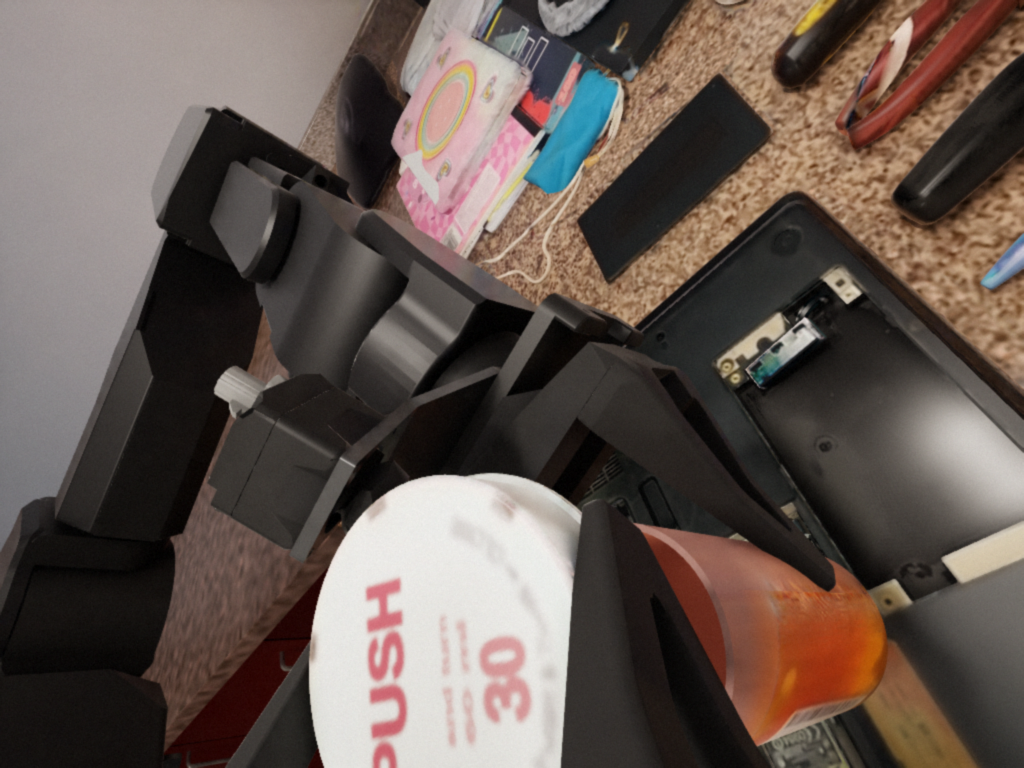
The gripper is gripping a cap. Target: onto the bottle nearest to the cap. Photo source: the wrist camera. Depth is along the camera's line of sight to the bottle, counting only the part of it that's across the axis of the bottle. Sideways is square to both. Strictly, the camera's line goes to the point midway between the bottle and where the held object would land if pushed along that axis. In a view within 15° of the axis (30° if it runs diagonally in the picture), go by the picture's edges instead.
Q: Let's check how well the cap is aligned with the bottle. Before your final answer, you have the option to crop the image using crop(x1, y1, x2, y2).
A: crop(260, 158, 870, 768)
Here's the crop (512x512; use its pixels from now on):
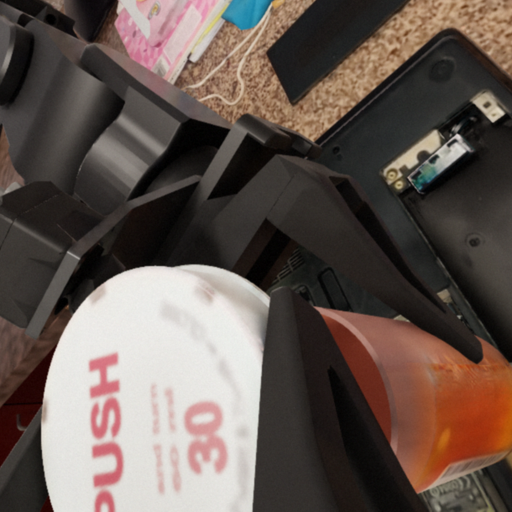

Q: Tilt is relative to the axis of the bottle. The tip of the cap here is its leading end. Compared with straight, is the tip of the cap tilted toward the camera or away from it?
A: The tip is tilted 13° away from the camera.

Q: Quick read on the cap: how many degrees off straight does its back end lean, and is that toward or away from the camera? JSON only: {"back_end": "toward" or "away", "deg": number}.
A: {"back_end": "toward", "deg": 13}

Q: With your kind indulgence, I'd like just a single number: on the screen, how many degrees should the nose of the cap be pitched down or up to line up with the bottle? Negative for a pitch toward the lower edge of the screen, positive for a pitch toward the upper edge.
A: -6°

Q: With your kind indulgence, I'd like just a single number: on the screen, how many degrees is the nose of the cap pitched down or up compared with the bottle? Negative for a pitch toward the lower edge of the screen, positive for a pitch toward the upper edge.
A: +6°

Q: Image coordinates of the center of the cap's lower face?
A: (187, 411)

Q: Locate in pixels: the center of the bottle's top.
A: (304, 405)

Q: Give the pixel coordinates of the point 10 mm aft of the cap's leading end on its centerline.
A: (154, 419)

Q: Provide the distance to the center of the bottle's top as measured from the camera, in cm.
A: 13.2 cm

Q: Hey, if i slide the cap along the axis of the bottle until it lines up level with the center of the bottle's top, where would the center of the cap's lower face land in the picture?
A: (303, 403)

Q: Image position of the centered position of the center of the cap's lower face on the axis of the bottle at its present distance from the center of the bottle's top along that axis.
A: (188, 414)
